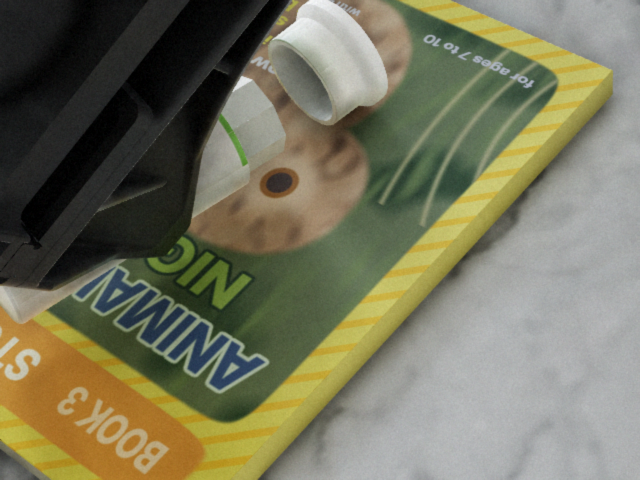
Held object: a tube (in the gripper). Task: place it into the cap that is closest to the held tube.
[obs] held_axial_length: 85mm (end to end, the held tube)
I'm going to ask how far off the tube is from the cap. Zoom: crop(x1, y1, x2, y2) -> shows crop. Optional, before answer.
crop(170, 10, 360, 200)
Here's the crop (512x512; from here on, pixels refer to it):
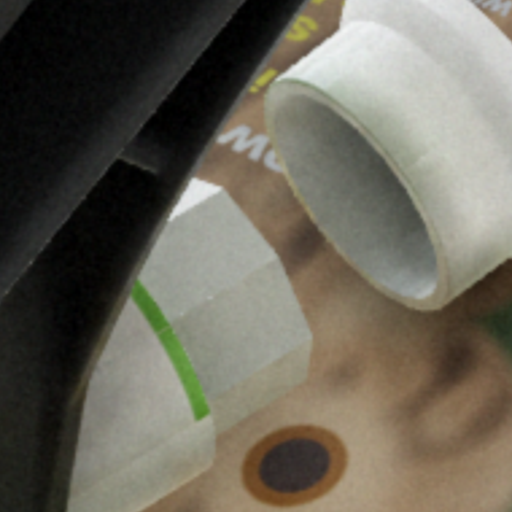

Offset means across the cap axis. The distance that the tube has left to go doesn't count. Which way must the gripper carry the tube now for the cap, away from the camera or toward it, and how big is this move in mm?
Away from the camera, 4.5 mm.

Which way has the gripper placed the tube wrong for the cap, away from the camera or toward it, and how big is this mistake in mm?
Toward the camera, 4.5 mm.

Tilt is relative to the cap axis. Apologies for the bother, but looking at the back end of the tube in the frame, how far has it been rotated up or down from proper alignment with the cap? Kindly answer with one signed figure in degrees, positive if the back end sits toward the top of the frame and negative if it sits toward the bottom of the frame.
+5.4°

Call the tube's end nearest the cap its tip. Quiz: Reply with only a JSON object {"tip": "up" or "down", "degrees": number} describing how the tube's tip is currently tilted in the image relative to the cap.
{"tip": "down", "degrees": 5.4}

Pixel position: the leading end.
(244, 277)

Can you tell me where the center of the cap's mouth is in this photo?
(355, 196)

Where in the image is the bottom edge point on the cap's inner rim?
(429, 296)

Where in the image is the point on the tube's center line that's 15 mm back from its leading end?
(122, 351)

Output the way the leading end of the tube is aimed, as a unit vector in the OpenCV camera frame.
[0.79, -0.52, 0.32]

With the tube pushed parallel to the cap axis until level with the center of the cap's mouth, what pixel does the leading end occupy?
(366, 185)

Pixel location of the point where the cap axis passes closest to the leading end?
(234, 287)

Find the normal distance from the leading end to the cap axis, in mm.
4.5 mm
